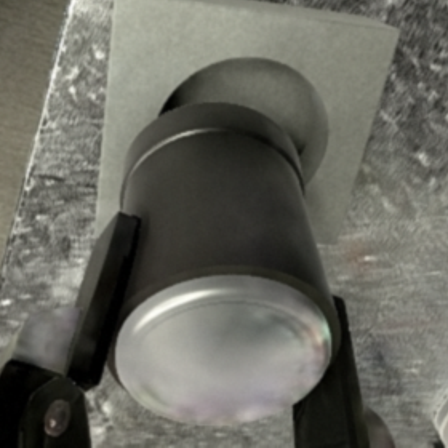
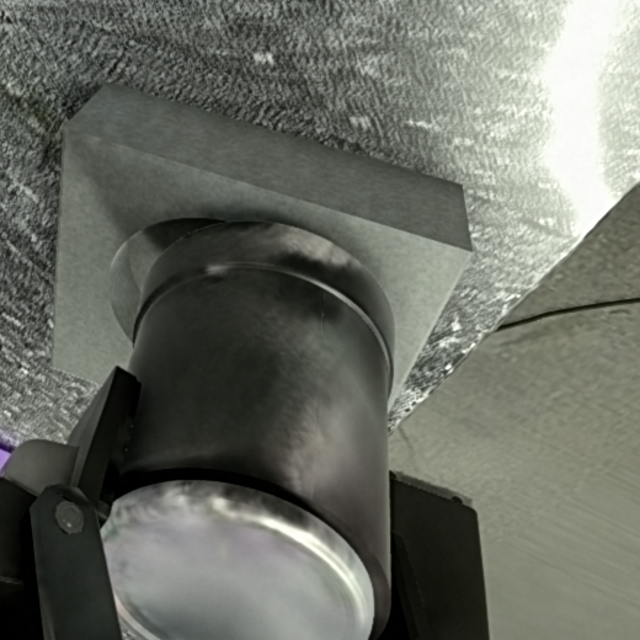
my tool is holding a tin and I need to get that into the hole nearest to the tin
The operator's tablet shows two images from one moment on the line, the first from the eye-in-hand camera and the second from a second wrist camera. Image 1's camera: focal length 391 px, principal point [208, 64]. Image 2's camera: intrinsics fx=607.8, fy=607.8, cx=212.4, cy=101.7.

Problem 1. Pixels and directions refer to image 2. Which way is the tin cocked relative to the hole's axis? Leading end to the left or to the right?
Left
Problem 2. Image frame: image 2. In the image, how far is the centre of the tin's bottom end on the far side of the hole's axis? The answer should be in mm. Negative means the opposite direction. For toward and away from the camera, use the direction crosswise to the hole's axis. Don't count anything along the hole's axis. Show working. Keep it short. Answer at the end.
Image 2: leading end at [263, 325], hole at [221, 315]
Image 1: leading end at [211, 179], hole at [242, 142]
Let g be the gap along the axis, d the offset away from image 2's camera, and s the offset to the right in image 2
s ≈ 13.3 mm
In image 2 it looks -1.5 mm out along the axis: 0.75 g + 0.66 d - 0.03 s = -1.5
In image 1 it looks 9.2 mm out along the axis: 0.52 g - 0.74 d - 0.43 s = 9.2
Solving: g = 10.1 mm, d = -13.1 mm
Final answer: -13.1
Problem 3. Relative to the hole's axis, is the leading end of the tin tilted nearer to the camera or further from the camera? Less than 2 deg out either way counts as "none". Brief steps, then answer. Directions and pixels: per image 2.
Leading end at [263, 325]
50 mm back along its center line: [238, 486]
If it were straight, that would be at [221, 494]
The difference has a component of 12.0 px nearer to the camera
At about 2.48 px/mm, that's 12.0 / 2.48 = 4.8 mm
Its rear end leans asin(4.8 / 50) = 6° that way, so its leading end points further from the camera
Final answer: Further
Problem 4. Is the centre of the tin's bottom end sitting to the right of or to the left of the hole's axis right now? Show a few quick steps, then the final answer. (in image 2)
Leading end at [263, 325], hole at [221, 315]
Gap along the axis ≈ 10.0 mm
Pushed straight in, it lands at [269, 301]
Its miss has a component of 42.4 px to the right
Scale that way ≈ 3.18 px/mm
Offset = 42.4 / 3.18 = 13.3 mm
Final answer: Right
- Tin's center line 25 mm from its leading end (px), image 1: [215, 224]
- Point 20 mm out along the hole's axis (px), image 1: [253, 167]
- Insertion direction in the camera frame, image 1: [-0.12, -0.31, 0.94]
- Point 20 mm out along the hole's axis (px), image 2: [204, 366]
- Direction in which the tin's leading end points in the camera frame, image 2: [0.19, -0.38, 0.90]
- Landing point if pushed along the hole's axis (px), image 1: [208, 166]
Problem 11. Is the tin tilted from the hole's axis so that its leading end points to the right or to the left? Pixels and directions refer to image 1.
Right
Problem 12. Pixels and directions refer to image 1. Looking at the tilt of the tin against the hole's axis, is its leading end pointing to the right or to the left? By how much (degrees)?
Right, 5 deg
